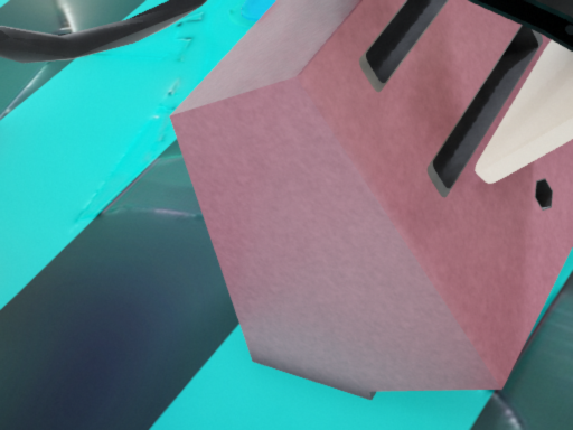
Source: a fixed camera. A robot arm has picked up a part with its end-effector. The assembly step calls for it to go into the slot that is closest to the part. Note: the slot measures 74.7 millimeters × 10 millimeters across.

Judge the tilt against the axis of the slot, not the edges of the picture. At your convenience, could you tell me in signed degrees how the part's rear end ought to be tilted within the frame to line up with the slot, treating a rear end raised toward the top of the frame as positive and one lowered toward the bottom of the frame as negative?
-15°
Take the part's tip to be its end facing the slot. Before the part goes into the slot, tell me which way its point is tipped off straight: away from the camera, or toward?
Away
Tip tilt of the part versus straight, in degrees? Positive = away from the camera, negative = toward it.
+9°
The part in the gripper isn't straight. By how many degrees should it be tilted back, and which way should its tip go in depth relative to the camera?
9°, tip toward the camera
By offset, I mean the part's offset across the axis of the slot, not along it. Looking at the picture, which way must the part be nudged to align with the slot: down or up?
Up
